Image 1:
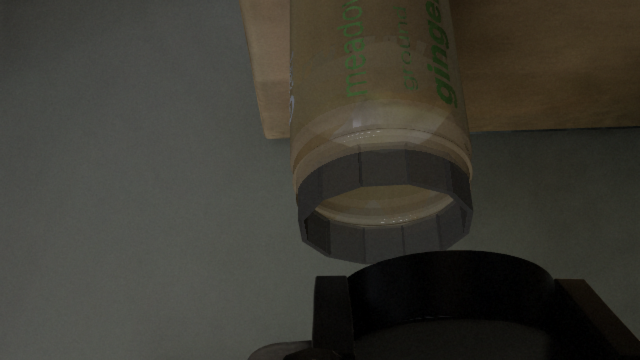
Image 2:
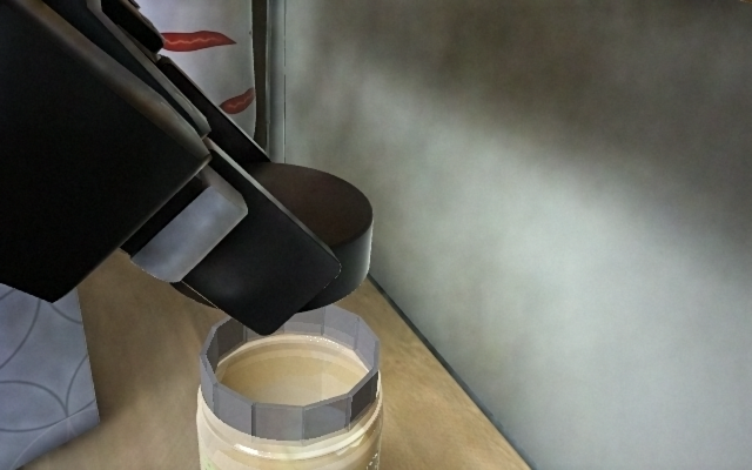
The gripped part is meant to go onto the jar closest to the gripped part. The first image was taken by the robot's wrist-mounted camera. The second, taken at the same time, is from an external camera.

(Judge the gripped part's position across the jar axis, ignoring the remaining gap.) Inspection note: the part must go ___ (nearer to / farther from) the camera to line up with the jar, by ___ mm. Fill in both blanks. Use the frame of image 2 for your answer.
Nearer to, 10.4 mm

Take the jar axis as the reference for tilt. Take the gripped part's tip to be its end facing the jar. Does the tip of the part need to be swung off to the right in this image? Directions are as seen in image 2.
Yes.

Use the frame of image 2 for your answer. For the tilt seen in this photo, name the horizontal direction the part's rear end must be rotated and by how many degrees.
Left, 2°

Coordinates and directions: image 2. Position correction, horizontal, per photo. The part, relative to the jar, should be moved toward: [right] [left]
Right

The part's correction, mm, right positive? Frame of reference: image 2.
6.2 mm

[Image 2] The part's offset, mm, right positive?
-6.2 mm
